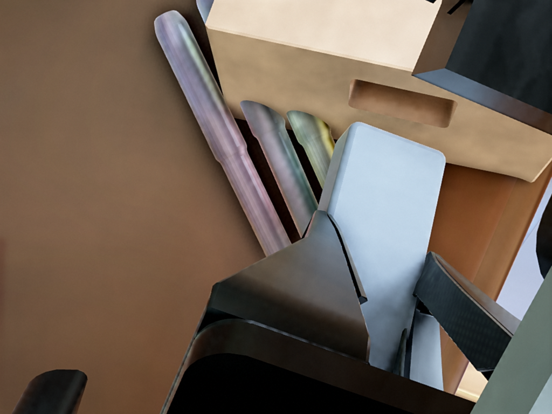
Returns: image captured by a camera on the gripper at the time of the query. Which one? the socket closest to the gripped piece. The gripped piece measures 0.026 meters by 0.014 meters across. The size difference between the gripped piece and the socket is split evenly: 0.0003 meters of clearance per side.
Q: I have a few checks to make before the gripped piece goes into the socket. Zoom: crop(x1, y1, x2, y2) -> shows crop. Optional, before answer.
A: crop(232, 50, 552, 370)
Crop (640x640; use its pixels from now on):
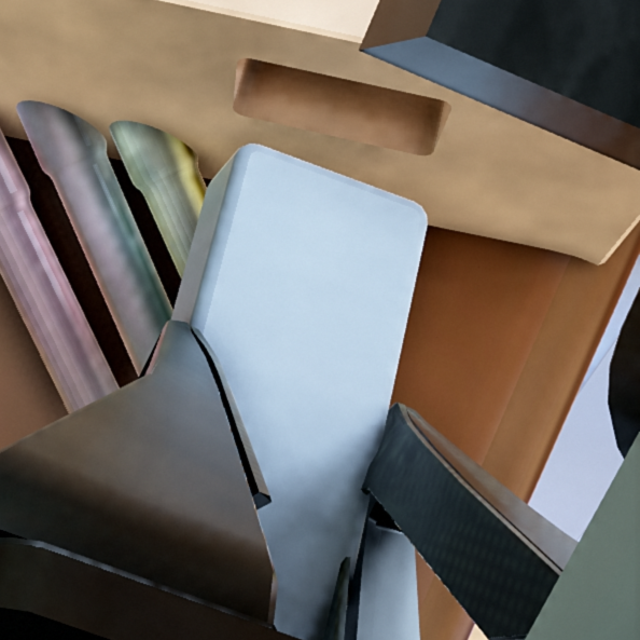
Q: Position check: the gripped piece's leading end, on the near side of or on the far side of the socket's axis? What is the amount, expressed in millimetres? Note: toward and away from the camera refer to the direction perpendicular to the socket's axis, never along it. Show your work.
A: Leading end at (318, 189), socket at (337, 108)
Gap along the axis ≈ 9.4 mm
Pushed straight in, it lands at (334, 125)
Its miss has a component of 17.8 px to the far side
Scale that way ≈ 3.87 px/mm
Offset = 17.8 / 3.87 = 4.6 mm
=> far side, 4.6 mm
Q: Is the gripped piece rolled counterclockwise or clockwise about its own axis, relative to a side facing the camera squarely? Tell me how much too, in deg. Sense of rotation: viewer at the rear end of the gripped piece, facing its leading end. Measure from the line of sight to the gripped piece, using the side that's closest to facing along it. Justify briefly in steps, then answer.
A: Across its leading end, its midline runs from (226, 155) to (408, 222)
Square to the camera, that would run from (221, 167) to (417, 211)
So it's rolled about 17° clockwise
=> clockwise, 17°
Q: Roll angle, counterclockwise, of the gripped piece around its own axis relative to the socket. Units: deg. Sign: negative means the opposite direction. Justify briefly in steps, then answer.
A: Across its leading end, its midline runs from (226, 155) to (408, 222)
Matched to the socket, that would run from (221, 167) to (417, 211)
So it's rolled about 16° clockwise
=> -16
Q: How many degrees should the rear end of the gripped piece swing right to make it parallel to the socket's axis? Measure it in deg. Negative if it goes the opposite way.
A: 0
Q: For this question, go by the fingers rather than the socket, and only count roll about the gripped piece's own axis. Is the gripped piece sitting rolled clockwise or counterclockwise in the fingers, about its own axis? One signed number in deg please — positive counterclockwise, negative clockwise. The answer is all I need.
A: 0
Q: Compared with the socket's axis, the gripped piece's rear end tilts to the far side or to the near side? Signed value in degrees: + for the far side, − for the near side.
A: 0
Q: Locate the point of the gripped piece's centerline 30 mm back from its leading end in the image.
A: (265, 407)
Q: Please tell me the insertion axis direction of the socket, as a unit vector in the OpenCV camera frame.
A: [0.27, -0.91, 0.32]
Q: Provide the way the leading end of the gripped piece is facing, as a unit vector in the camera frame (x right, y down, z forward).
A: [0.27, -0.91, 0.32]
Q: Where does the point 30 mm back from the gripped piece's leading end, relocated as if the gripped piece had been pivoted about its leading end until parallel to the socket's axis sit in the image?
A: (264, 408)
